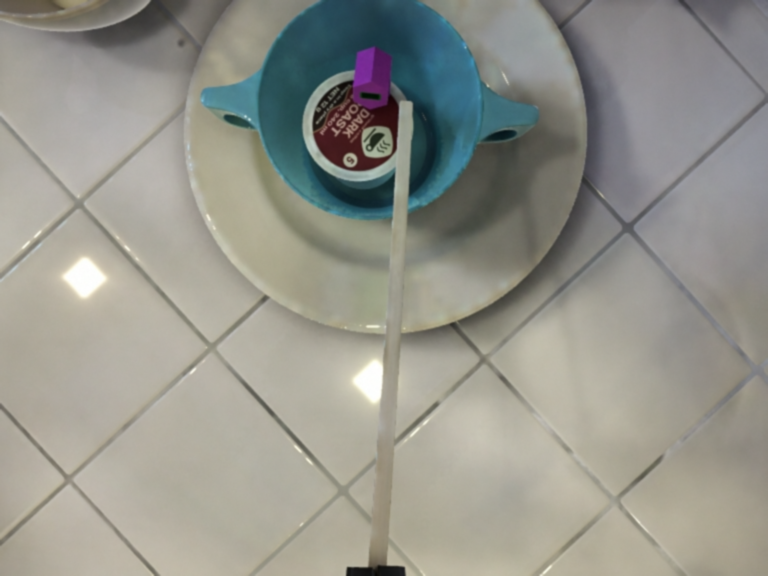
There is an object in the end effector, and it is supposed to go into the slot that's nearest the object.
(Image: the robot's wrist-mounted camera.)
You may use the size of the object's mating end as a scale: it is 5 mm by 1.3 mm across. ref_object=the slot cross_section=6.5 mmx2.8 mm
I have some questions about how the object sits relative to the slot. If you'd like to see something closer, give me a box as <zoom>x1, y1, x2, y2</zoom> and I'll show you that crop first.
<zoom>320, 60, 480, 220</zoom>
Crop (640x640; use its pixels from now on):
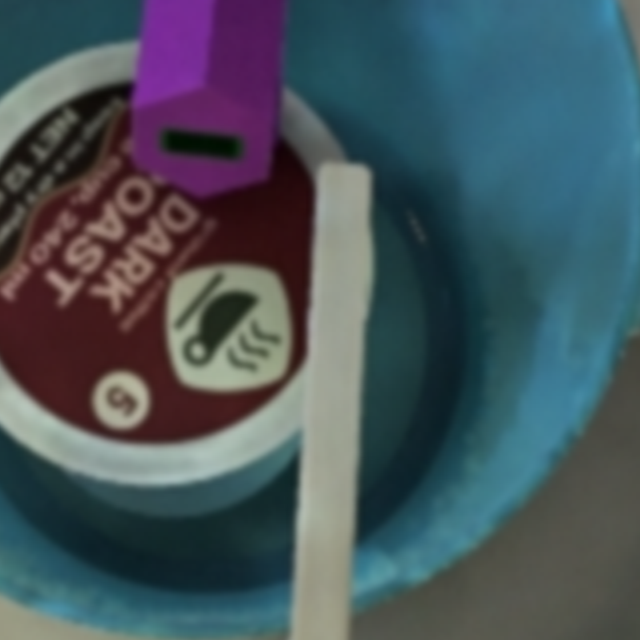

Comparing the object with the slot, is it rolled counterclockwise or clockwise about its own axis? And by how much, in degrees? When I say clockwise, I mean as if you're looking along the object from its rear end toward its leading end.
0.2° counterclockwise

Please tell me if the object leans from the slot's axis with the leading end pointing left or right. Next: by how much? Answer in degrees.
0.8° left

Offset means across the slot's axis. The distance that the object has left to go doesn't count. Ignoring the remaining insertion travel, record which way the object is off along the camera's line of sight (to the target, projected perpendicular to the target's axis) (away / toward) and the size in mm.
Toward, 4.7 mm
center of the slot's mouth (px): x=201, y=144
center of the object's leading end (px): x=345, y=168
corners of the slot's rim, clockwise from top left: x=167, y=130, x=237, y=137, x=235, y=158, x=166, y=151
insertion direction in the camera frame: [0.08, -0.94, 0.33]
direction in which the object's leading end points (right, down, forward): [0.07, -0.95, 0.32]
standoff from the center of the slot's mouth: 4.9 mm
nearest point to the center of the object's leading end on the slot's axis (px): x=196, y=187
